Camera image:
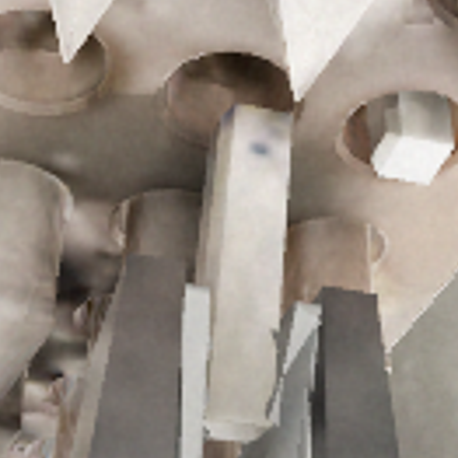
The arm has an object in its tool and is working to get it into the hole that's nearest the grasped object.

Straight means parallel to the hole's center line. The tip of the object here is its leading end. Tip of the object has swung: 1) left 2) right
2
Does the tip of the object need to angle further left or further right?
Further left
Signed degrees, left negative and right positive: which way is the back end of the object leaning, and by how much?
-4°
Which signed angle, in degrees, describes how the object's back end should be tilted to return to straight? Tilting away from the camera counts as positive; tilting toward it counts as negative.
-10°
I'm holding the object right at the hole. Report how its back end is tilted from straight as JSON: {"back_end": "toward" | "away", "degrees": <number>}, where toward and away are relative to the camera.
{"back_end": "away", "degrees": 10}
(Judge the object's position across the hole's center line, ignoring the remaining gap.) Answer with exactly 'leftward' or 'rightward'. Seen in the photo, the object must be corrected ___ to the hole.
leftward
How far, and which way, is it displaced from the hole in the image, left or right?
1.8 mm right
